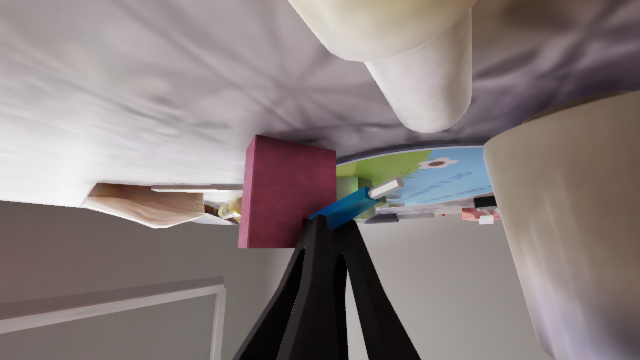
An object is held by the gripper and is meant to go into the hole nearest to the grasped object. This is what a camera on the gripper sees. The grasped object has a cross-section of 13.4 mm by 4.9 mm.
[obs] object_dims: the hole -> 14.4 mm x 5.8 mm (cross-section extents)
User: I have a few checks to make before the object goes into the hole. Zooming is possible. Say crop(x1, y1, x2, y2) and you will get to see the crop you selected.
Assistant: crop(270, 150, 390, 270)
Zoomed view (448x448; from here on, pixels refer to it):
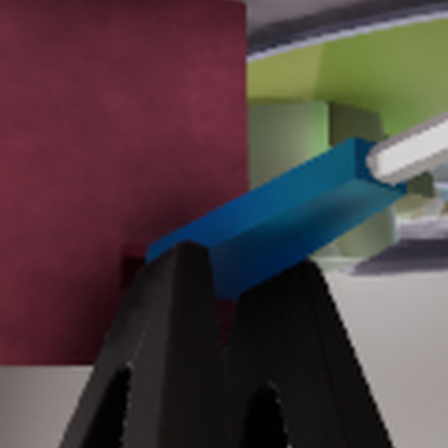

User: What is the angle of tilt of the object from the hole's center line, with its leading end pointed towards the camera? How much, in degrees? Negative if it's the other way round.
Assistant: 5

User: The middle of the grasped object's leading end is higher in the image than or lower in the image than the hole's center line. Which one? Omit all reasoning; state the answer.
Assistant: lower

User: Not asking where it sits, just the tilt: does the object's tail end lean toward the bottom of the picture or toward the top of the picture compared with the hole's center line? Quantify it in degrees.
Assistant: up, 12 degrees

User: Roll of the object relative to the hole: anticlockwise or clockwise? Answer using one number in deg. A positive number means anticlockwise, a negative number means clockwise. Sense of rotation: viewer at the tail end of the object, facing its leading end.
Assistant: -12

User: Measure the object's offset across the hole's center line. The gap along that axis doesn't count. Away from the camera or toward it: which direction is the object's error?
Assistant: Away from the camera.

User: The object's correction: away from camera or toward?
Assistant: Toward the camera.

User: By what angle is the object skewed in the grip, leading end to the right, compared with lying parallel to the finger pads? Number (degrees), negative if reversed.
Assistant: -2
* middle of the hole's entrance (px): x=169, y=267
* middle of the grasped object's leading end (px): x=189, y=275
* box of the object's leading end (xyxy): [143, 245, 231, 304]
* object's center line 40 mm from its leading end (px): x=386, y=165
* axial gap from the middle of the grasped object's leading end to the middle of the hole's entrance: 0.8 mm
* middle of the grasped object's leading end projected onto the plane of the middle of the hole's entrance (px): x=186, y=275
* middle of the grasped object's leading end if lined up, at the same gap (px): x=172, y=267
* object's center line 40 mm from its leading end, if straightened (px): x=381, y=248
